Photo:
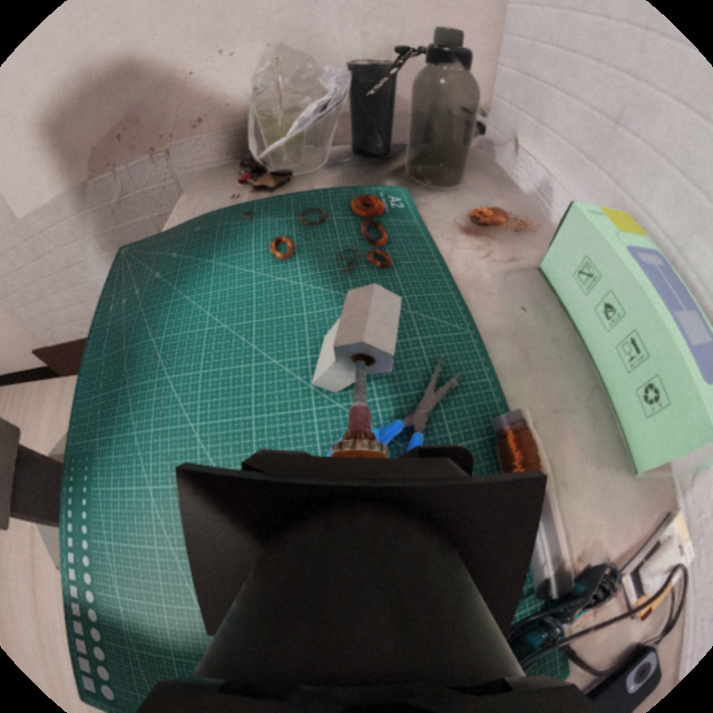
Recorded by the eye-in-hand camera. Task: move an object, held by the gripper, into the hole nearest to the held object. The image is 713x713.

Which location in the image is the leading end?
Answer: (360,362)
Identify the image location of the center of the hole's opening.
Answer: (363,359)
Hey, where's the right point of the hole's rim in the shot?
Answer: (373,362)
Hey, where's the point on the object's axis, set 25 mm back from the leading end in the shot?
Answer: (360,398)
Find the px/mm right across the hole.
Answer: 1.5
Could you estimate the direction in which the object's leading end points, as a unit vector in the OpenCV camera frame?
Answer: [0.02, -0.87, 0.50]
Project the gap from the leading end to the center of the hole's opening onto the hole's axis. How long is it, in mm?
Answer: 5.1 mm
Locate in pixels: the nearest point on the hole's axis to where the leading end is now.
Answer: (361,366)
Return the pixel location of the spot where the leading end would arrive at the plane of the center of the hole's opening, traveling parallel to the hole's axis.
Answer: (362,355)
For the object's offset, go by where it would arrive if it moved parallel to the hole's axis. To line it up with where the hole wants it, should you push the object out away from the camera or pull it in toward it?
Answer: Push out
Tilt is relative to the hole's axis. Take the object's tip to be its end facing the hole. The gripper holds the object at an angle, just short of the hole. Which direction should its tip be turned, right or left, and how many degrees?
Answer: Right, 9 degrees
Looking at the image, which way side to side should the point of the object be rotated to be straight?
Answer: Right
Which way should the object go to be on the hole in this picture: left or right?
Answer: right
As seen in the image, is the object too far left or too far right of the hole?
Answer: Too far left
